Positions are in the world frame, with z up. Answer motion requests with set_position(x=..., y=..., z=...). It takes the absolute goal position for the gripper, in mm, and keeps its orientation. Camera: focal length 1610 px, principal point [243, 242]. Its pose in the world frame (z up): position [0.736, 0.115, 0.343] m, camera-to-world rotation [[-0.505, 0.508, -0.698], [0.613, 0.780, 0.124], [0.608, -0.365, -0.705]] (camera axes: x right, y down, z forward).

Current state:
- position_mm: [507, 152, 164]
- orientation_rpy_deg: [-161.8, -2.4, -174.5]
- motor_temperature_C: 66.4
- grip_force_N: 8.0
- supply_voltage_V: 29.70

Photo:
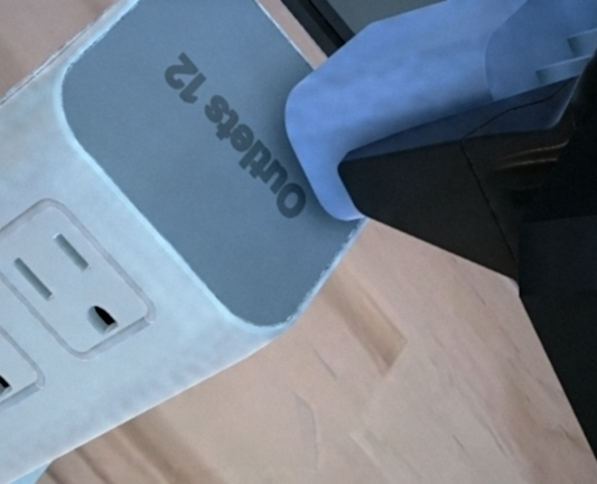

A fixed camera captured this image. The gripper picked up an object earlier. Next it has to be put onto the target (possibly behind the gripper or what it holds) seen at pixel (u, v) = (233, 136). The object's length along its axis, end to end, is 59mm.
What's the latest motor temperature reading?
66.4 C
